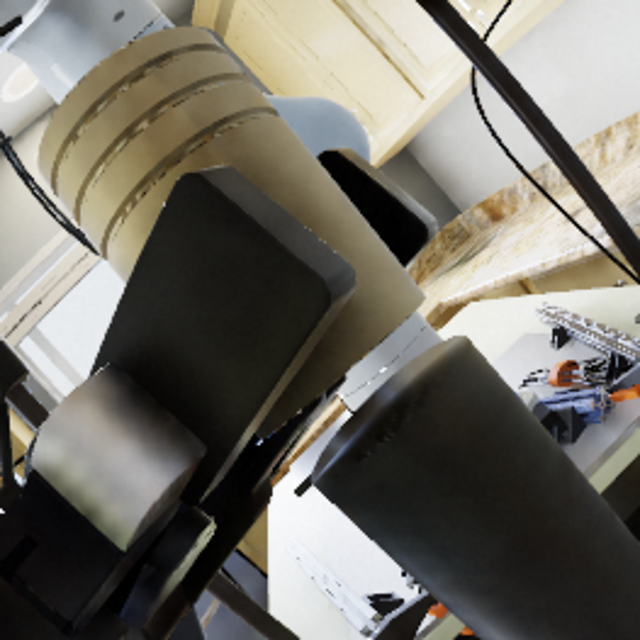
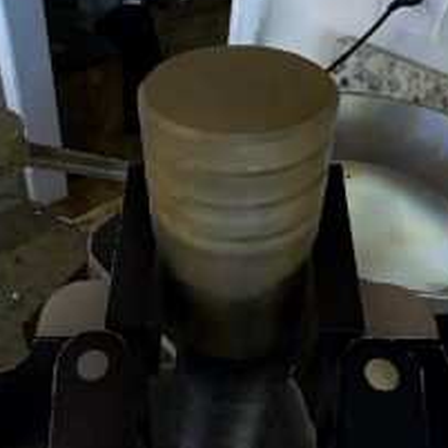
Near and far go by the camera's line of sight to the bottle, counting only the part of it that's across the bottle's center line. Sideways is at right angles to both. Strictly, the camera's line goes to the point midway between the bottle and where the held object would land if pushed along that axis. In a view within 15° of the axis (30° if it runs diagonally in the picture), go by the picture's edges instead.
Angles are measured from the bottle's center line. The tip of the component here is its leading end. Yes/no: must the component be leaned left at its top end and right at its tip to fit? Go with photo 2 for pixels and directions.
no
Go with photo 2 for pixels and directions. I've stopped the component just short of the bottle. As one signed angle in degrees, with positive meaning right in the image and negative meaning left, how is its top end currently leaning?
-5.2°
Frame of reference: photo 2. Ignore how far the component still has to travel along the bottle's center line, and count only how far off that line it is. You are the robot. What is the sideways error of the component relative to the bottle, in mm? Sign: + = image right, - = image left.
-2.5 mm
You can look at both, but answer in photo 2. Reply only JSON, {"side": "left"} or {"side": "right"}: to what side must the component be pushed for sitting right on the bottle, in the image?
{"side": "right"}
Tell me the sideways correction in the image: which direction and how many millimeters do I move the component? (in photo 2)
Right, 2.5 mm
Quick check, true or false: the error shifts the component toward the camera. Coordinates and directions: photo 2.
True
